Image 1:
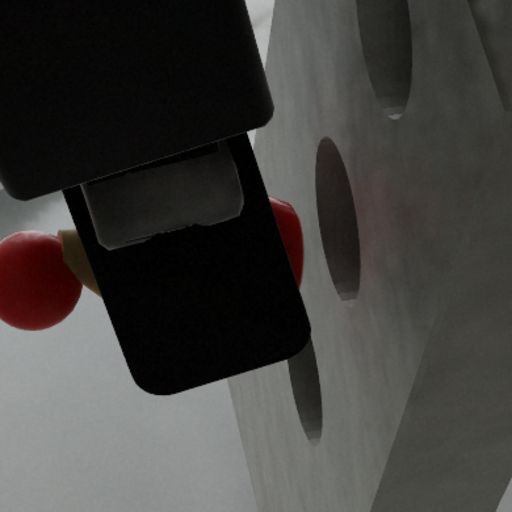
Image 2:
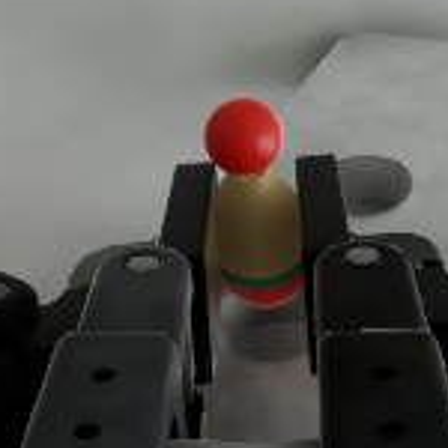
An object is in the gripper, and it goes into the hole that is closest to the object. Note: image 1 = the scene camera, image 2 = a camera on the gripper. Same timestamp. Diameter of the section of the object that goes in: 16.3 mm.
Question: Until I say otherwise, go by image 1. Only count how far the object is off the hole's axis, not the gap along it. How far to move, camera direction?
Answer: 1.6 mm toward the camera.
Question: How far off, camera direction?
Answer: 1.6 mm too far from the camera.
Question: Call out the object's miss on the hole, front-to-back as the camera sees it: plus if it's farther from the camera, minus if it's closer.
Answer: +1.6 mm
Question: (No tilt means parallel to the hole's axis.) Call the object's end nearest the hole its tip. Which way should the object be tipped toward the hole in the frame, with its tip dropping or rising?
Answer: rising
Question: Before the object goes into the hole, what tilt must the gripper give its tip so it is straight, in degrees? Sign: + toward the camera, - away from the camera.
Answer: +4.2°
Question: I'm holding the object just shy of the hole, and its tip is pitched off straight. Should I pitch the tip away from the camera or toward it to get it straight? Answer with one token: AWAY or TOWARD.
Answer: TOWARD
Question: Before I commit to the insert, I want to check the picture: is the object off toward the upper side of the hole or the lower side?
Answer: It's off toward the lower side in the picture.
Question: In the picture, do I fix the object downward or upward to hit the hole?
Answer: Fix it upward in the picture.
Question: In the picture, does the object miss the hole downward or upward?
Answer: It misses downward in the picture.
